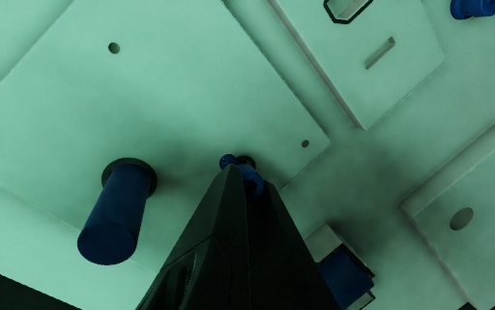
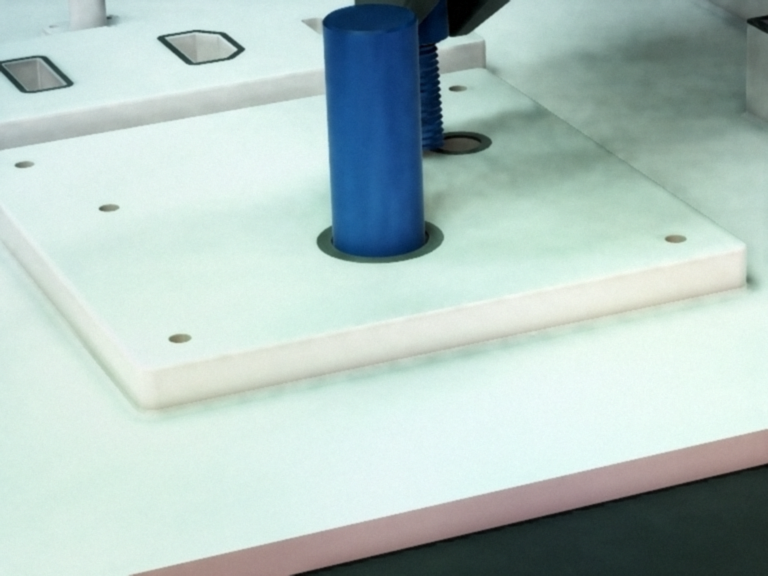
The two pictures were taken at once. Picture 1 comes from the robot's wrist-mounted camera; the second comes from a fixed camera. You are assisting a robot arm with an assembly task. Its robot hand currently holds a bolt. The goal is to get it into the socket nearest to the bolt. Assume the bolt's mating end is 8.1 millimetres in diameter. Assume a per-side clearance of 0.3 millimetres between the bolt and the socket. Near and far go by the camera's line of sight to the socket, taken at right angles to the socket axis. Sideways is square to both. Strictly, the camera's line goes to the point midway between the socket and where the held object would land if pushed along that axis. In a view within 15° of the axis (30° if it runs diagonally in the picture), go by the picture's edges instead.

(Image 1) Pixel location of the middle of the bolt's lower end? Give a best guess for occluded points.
[227, 162]
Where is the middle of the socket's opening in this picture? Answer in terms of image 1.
[242, 168]
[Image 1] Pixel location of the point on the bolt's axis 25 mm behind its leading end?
[244, 184]
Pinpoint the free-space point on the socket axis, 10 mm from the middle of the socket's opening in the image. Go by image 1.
[247, 178]
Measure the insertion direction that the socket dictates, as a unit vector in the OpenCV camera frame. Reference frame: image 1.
[-0.22, -0.38, 0.90]
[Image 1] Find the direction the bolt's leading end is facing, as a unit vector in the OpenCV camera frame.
[-0.32, -0.30, 0.90]
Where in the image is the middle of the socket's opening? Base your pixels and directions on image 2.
[458, 142]
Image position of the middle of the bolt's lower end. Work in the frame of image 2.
[423, 145]
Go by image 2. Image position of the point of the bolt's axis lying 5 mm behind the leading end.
[421, 119]
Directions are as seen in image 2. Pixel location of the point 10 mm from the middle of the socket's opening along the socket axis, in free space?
[456, 93]
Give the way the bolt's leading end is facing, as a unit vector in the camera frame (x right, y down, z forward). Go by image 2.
[0.08, 0.96, 0.28]
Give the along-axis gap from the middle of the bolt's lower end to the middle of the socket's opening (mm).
1.7 mm
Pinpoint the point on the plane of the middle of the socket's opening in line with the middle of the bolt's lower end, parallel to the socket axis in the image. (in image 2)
[423, 154]
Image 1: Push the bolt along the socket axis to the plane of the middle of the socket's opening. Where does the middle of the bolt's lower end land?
[227, 160]
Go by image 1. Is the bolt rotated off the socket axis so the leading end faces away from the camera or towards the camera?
Away
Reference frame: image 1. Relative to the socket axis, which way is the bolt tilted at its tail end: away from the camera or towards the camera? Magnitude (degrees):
Towards, 2°
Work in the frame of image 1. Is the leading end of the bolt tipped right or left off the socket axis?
Left
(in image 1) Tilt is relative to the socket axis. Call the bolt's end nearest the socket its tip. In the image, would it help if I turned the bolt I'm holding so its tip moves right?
Yes
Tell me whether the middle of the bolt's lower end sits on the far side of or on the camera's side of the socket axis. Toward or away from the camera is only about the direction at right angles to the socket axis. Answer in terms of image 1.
Camera's side
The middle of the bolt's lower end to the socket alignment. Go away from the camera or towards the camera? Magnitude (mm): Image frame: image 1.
Away, 6.8 mm
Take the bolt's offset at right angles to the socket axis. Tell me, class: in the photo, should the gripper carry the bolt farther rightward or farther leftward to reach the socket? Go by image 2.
It should carry it farther rightward.
